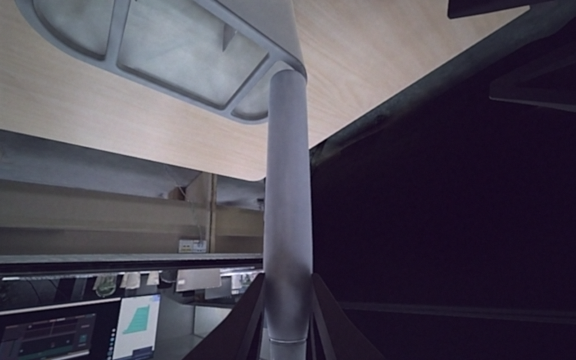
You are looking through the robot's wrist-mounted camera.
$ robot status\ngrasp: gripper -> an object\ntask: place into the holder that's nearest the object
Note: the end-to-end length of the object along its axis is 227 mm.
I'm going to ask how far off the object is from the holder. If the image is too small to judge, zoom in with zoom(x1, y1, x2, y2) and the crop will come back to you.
zoom(150, 0, 420, 270)
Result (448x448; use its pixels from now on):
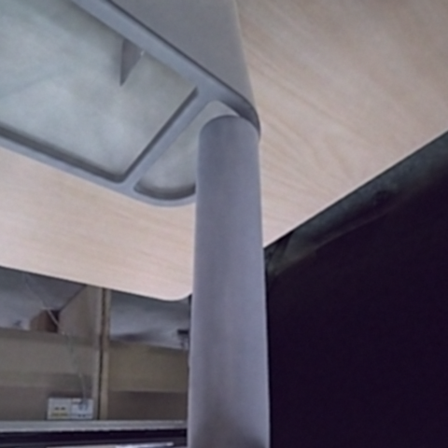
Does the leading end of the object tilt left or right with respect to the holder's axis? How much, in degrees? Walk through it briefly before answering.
Leading end at (228, 137)
50 mm back along its center line: (228, 243)
If it were straight, that would be at (240, 243)
The difference has a component of 11.9 px left
At about 2.78 px/mm, that's 11.9 / 2.78 = 4.3 mm
Its back end leans asin(4.3 / 50) = 5° that way, so its leading end points right
So: right, 5°
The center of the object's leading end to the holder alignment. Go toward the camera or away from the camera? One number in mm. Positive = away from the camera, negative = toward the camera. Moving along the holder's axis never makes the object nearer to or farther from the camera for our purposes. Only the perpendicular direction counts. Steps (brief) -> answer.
Leading end at (228, 137), holder at (193, 163)
Gap along the axis ≈ 5.4 mm
Pushed straight in, it lands at (227, 127)
Its miss has a component of 33.0 px toward the camera
Scale that way ≈ 1.72 px/mm
Offset = 33.0 / 1.72 = 19.2 mm
So: 19.2
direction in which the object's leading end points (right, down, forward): [0.00, -0.92, 0.38]
